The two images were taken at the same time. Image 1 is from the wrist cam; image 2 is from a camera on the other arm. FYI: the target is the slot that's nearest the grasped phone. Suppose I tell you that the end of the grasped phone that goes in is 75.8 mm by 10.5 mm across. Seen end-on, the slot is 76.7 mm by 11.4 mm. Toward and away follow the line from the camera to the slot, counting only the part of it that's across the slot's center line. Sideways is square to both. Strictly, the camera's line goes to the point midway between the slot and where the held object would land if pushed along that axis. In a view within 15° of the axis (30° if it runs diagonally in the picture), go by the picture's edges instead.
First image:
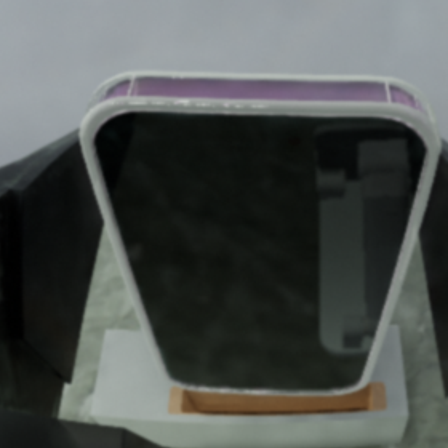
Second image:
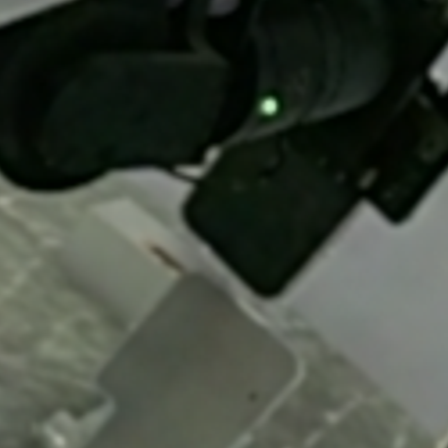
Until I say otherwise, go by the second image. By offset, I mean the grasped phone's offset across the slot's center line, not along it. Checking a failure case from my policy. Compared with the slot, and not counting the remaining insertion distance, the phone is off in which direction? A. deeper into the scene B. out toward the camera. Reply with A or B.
A

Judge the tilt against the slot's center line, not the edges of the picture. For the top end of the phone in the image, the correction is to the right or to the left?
left

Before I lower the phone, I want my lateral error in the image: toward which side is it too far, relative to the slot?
The left.

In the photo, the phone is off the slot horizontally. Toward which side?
The left side
